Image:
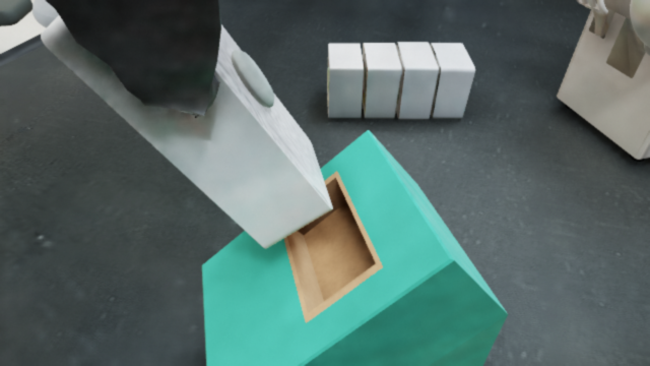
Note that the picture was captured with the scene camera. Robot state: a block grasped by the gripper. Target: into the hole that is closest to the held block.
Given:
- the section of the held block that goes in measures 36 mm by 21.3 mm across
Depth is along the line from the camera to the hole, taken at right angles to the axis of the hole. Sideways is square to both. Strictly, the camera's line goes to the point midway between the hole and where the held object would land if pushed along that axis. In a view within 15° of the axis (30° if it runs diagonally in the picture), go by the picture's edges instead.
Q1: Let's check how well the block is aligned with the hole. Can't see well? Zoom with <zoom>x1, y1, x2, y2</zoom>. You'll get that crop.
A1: <zoom>100, 36, 430, 366</zoom>
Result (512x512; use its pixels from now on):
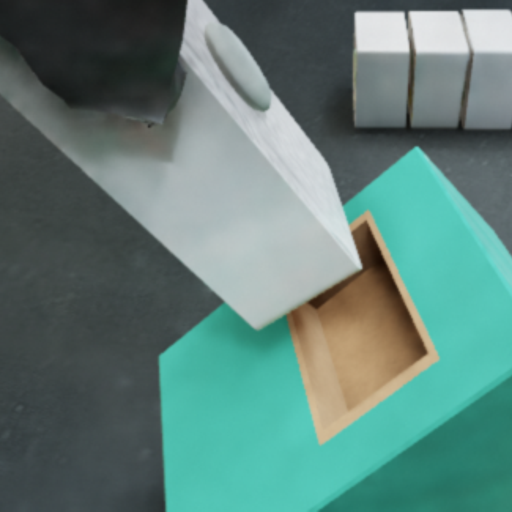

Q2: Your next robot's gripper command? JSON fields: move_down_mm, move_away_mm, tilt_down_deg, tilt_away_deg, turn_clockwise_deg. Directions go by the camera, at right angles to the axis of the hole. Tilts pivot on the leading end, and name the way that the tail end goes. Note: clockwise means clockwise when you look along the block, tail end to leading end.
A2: {"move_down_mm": 5.0, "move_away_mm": -14.3, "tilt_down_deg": 8, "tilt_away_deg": 1, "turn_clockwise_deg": -2}

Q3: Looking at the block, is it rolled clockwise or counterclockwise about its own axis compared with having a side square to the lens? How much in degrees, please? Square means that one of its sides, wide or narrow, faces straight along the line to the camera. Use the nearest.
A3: clockwise, 17°

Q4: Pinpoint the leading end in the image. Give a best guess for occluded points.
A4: (298, 242)

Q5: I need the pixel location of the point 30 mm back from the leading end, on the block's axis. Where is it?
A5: (198, 130)

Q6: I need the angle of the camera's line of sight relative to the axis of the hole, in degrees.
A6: 49°

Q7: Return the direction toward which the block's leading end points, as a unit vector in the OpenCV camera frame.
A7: [0.50, 0.63, 0.59]

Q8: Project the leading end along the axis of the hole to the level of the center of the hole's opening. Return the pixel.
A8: (326, 265)

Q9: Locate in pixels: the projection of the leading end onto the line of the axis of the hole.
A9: (317, 292)

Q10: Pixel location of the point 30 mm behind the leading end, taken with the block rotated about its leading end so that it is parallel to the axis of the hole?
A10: (181, 147)

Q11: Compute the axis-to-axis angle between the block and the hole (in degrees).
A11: 8°
